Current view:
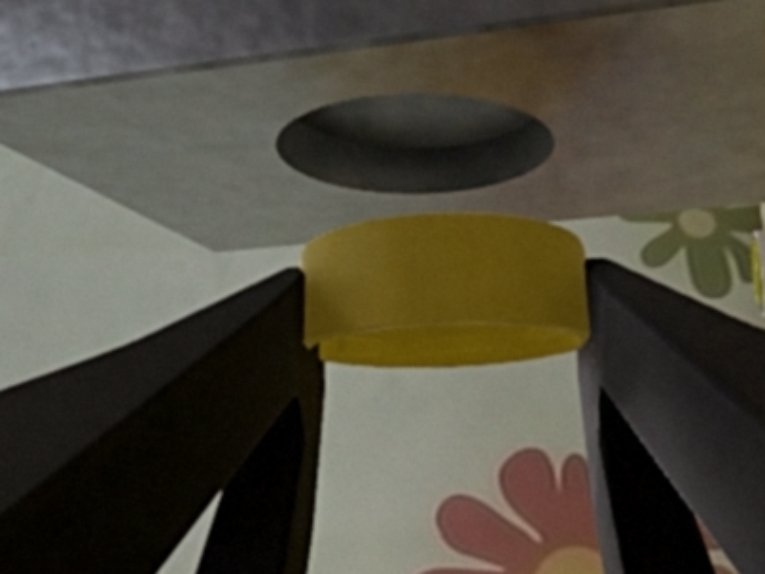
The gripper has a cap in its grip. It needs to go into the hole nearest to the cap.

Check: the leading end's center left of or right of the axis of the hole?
right
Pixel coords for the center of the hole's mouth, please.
(416, 150)
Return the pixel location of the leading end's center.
(442, 249)
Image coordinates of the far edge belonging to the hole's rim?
(418, 194)
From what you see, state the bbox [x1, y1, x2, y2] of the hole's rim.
[275, 93, 554, 194]
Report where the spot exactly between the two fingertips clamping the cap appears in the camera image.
(449, 317)
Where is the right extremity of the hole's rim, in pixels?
(553, 149)
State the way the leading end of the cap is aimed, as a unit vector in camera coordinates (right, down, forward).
[-0.04, -0.96, 0.29]
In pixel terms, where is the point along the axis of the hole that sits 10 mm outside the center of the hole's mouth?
(417, 239)
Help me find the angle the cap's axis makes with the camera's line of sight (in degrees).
75.4
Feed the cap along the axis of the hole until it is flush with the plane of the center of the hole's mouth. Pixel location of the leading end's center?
(440, 144)
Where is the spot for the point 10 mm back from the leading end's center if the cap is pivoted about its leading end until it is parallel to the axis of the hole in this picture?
(444, 345)
